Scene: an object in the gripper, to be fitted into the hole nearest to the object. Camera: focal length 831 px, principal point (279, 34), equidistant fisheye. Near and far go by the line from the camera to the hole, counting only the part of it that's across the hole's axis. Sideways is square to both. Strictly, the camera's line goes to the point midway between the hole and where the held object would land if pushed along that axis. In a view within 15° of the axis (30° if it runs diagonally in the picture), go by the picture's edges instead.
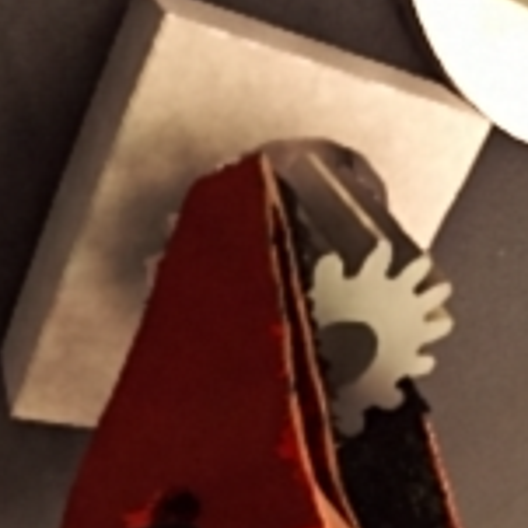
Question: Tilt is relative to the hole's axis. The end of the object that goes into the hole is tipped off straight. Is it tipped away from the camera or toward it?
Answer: toward
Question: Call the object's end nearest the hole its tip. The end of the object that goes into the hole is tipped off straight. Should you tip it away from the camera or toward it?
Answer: away
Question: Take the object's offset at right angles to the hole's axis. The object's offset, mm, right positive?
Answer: -4.1 mm
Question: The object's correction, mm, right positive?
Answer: 4.1 mm
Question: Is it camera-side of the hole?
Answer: Yes.
